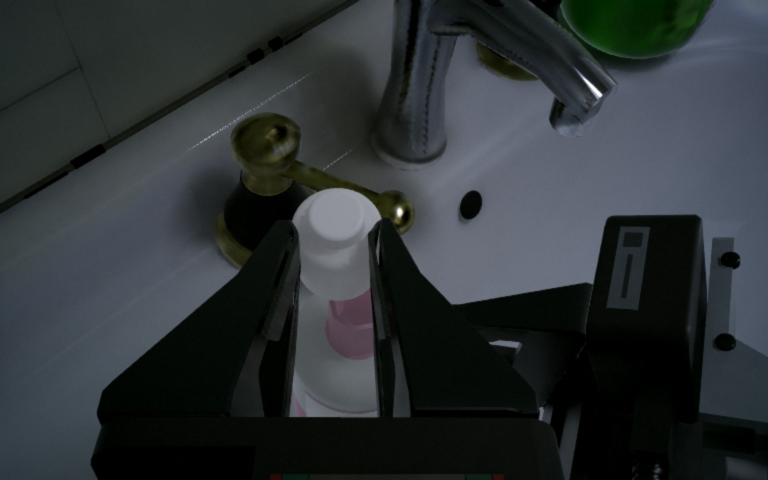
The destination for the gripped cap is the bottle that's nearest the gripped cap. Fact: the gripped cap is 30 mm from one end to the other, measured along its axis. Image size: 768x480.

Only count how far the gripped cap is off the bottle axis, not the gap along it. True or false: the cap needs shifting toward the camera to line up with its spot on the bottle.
True
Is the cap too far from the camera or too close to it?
Too far from the camera, by 7.0 mm.
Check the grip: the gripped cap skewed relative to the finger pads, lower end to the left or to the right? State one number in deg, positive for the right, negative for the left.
0
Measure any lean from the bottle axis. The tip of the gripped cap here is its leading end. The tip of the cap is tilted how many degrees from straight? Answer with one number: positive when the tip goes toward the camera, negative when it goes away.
-7°
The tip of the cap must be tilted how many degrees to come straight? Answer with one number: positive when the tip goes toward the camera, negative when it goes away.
+7°
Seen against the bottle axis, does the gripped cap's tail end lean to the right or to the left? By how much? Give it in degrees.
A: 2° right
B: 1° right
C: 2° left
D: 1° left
C
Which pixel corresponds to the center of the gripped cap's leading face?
(339, 261)
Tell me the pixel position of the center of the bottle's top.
(360, 301)
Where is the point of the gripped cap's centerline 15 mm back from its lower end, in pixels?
(337, 238)
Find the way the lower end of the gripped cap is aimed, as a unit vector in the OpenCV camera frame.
[-0.04, 0.41, 0.91]
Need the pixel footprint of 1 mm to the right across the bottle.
3.5
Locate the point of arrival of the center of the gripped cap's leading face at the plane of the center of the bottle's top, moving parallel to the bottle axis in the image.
(338, 279)
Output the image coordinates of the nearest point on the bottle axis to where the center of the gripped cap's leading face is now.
(361, 284)
